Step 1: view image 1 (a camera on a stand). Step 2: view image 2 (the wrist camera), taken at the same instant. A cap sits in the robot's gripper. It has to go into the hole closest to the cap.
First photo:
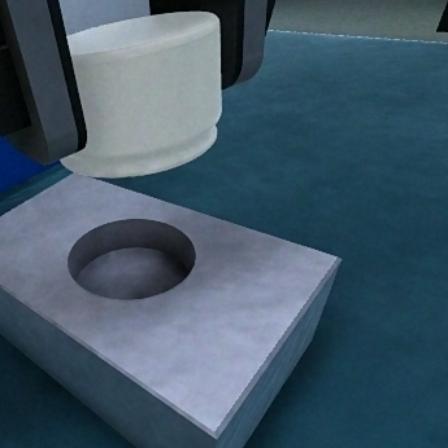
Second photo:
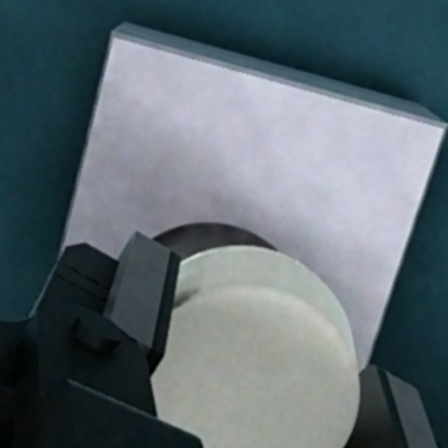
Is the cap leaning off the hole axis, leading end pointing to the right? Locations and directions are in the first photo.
Yes

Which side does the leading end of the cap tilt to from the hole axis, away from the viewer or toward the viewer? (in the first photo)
Toward

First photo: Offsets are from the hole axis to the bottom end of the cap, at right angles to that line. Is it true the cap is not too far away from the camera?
Yes

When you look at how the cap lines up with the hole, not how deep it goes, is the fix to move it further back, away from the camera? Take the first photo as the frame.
Yes

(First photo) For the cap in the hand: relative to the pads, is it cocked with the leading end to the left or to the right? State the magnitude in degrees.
0 deg
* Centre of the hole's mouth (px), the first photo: [129, 254]
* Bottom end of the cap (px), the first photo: [135, 142]
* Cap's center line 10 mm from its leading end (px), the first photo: [129, 88]
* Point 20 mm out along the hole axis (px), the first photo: [123, 187]
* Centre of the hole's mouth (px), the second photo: [207, 319]
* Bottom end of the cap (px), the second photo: [239, 347]
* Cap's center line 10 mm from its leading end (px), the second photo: [240, 373]
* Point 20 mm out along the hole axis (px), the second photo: [206, 356]
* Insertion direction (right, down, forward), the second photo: [0.02, -0.33, 0.95]
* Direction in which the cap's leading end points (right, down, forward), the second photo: [0.03, -0.38, 0.93]
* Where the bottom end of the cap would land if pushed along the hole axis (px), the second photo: [235, 287]
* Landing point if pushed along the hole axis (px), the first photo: [142, 270]

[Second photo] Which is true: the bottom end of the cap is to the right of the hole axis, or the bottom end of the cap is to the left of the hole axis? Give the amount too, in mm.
4.9 mm right
